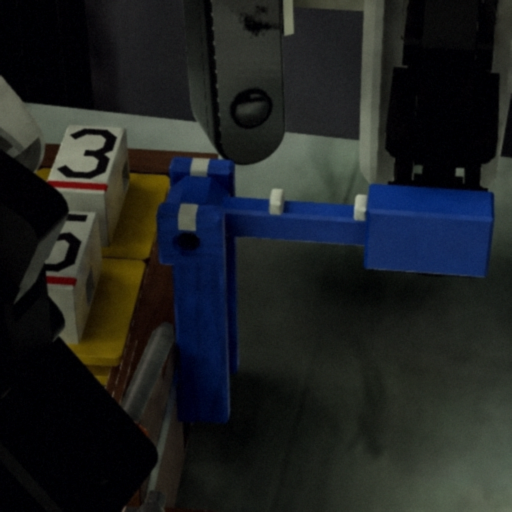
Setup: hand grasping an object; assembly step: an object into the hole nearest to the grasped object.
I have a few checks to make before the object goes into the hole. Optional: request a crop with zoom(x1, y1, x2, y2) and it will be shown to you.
zoom(60, 150, 330, 420)
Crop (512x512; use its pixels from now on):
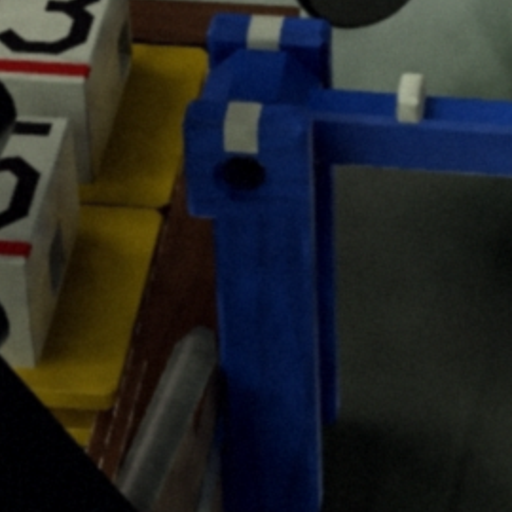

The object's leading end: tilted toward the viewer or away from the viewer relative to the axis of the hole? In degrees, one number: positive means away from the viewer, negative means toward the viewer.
-11.5

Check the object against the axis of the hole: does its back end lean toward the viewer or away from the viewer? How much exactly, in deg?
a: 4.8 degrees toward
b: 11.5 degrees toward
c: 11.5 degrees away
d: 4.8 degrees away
c

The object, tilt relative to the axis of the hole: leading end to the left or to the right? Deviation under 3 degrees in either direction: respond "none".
right

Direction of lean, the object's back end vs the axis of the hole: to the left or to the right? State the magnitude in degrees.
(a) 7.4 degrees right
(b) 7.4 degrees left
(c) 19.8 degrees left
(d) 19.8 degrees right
b

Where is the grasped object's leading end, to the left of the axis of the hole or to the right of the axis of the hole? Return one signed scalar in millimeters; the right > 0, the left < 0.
0

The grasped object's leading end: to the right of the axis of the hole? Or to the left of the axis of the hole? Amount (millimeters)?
0 mm

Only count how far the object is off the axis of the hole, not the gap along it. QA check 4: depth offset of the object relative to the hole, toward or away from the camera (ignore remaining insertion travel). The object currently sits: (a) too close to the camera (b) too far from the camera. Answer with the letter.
a

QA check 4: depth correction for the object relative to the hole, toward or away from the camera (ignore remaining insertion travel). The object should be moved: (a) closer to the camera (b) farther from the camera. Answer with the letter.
b
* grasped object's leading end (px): [204, 332]
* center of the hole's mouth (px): [242, 178]
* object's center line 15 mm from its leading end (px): [169, 414]
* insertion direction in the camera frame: [0.12, -0.62, 0.77]
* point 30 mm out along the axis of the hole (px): [210, 307]
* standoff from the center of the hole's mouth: 39 mm
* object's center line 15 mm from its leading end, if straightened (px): [186, 404]
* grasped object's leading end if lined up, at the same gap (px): [199, 348]
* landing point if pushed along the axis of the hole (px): [247, 162]
